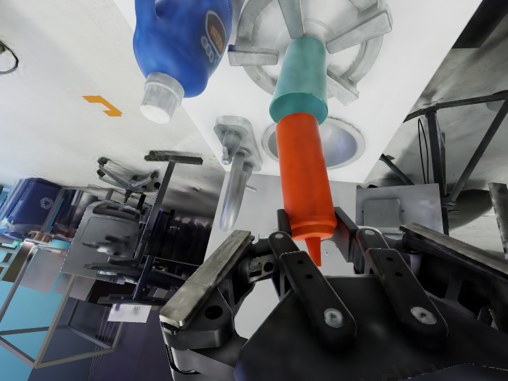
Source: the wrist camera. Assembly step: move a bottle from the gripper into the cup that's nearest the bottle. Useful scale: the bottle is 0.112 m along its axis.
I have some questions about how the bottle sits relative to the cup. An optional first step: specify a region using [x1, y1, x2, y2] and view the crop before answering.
[160, 40, 390, 270]
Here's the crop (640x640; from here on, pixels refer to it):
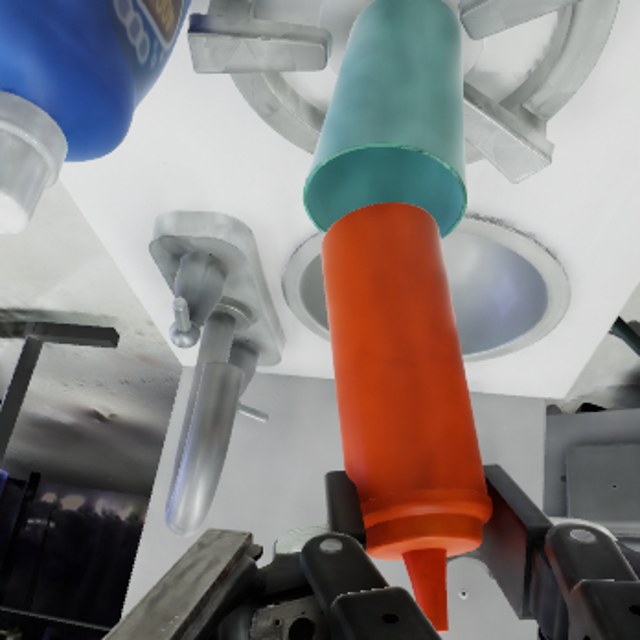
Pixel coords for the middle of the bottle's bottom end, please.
(378, 241)
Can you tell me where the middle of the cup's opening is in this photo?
(382, 204)
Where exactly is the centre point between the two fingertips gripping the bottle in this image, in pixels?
(410, 501)
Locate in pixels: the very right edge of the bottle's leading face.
(437, 236)
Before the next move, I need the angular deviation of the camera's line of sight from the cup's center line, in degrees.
50.9
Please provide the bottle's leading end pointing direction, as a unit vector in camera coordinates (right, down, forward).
[-0.04, -0.92, 0.40]
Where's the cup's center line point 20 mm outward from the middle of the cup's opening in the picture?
(374, 260)
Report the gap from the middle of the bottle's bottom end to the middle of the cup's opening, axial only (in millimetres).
11.0
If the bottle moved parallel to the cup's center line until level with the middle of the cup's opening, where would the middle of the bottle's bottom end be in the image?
(382, 211)
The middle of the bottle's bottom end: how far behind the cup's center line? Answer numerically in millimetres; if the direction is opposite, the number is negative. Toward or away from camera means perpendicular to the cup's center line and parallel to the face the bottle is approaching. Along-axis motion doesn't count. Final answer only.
2.9
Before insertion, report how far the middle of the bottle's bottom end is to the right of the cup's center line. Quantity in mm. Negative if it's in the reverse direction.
0.4
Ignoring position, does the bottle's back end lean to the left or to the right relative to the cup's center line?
Right
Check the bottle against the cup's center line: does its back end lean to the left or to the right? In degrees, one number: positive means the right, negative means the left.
13.0
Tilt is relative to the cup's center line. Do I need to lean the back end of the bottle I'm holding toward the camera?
No.
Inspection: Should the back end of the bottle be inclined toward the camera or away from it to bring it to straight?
The back end should be inclined 2.6° away from the camera.
